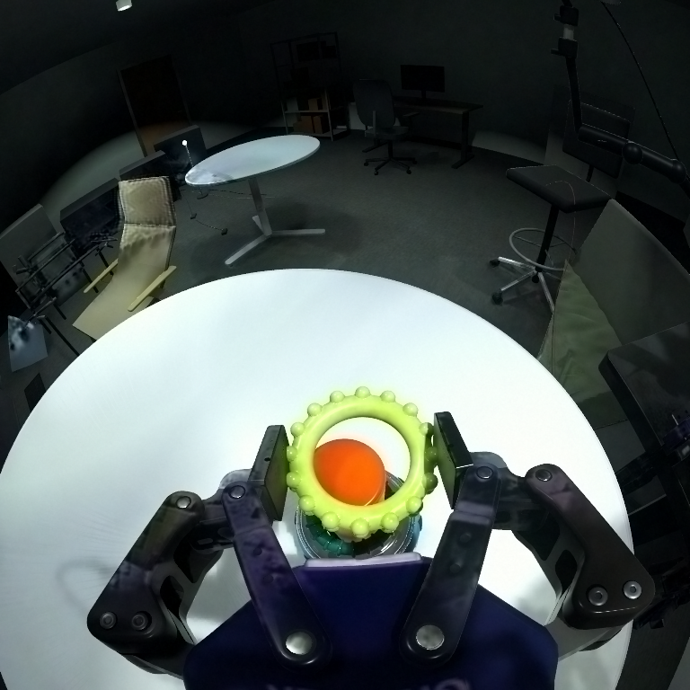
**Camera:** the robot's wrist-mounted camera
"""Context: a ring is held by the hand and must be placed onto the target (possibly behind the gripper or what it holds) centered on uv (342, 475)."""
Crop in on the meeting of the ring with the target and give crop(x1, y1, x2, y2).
crop(260, 350, 480, 570)
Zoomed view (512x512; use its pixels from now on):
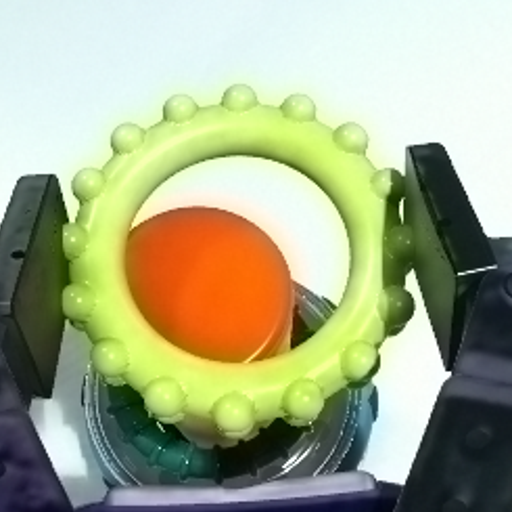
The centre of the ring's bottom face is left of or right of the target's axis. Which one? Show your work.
Leading end at [238, 266], target at [191, 291]
Gap along the axis ≈ 5.6 mm
Pushed straight on, it lands at [239, 276]
Its miss has a component of 50.4 px right
Scale that way ≈ 5.04 px/mm
Offset = 50.4 / 5.04 = 10.0 mm
So: right
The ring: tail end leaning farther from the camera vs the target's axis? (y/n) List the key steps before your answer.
Leading end at [238, 266]
10 mm back along its center line: [236, 250]
If it were straight, that would be at [235, 247]
The difference has a component of 3.1 px closer to the camera
At about 5.05 px/mm, that's 3.1 / 5.05 = 0.6 mm
Its tail end leans asin(0.6 / 10) = 3° that way, so its leading end points farther from the camera
So: no
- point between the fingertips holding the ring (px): [231, 183]
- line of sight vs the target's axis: 20°
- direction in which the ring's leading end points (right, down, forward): [0.08, 0.60, 0.80]
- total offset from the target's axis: 10.0 mm
